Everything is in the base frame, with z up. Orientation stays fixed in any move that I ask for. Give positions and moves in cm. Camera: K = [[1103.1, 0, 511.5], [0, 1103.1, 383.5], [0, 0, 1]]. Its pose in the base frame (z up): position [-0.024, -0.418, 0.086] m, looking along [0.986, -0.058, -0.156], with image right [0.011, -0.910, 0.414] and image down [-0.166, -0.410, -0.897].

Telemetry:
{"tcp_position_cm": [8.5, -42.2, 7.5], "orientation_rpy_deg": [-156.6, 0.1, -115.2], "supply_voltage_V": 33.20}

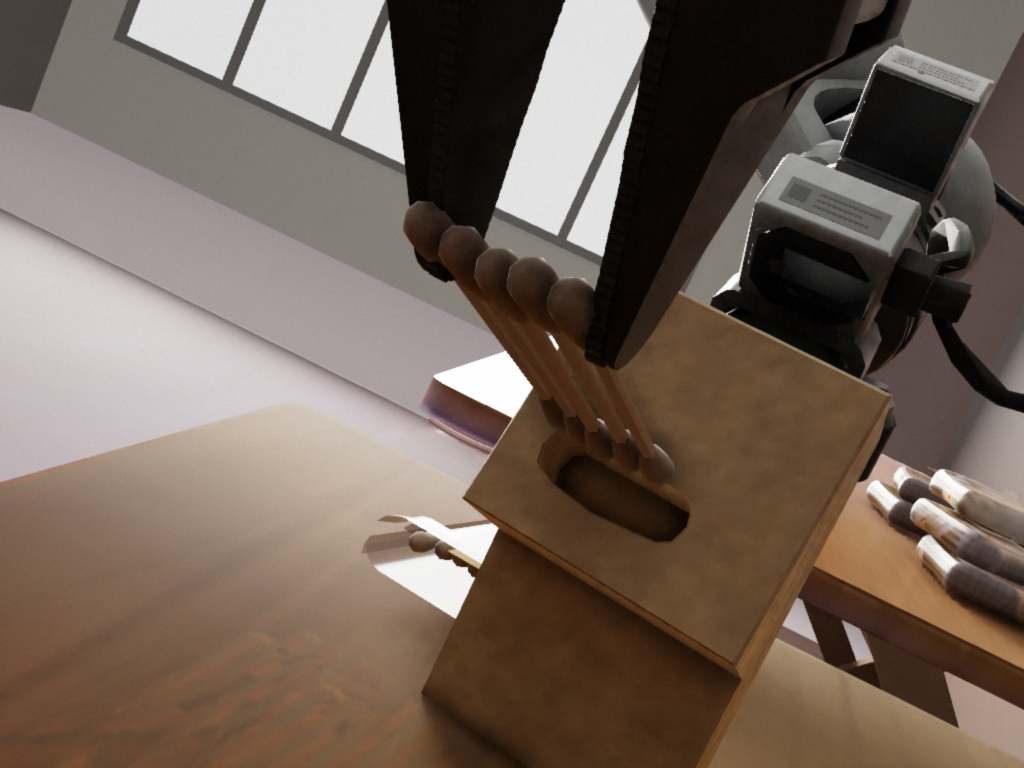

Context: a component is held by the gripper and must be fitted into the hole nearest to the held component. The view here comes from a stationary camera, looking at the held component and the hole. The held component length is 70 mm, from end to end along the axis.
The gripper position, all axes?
[8.5, -42.2, 7.5]
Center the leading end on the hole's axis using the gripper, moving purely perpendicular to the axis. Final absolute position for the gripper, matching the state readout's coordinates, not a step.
[8.3, -42.3, 7.0]
